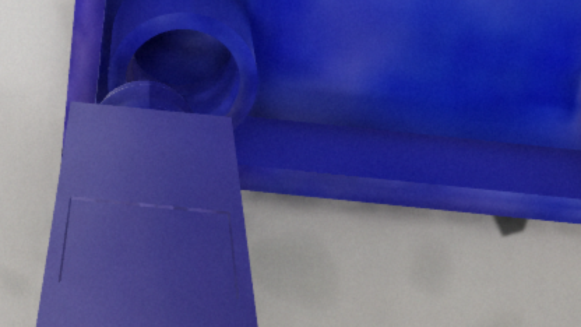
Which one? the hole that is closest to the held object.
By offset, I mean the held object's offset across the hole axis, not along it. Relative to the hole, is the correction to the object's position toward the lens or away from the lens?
Toward the lens
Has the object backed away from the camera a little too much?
Yes
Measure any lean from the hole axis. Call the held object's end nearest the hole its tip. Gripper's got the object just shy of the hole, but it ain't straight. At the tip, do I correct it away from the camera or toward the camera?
Toward
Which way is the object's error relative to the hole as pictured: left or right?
Left
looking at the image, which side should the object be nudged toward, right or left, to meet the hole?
right
